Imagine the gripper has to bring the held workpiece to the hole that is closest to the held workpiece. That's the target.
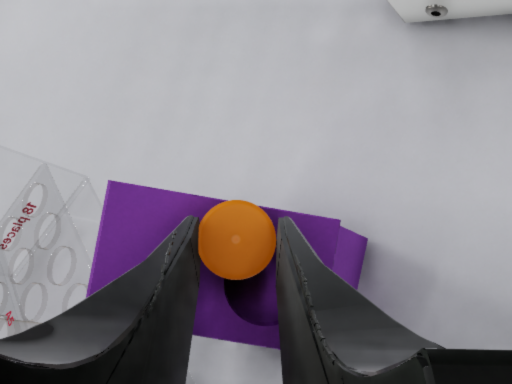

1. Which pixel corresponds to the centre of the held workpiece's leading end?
(237,240)
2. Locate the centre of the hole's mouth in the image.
(266,283)
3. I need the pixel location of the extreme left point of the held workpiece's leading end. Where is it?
(199,240)
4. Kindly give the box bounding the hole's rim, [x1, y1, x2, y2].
[223, 240, 308, 326]
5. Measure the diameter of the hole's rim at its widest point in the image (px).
86 px
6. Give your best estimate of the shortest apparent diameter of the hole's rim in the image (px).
84 px
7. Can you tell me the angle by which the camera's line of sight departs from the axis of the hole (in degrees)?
6°
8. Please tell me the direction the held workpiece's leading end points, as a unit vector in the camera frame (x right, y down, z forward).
[0.02, 0.12, 0.99]
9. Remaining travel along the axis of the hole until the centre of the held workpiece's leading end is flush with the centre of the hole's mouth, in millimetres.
Unclear when looking along the axis: probably 0 to 13 mm. A side view would settle it.
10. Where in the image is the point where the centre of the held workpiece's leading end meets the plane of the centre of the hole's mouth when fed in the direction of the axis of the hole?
(237,240)
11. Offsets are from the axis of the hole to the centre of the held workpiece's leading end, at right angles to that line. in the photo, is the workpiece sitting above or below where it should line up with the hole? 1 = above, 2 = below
1
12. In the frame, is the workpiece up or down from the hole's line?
It's up from the line in the frame.
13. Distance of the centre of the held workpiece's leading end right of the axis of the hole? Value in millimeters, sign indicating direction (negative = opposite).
-7.9
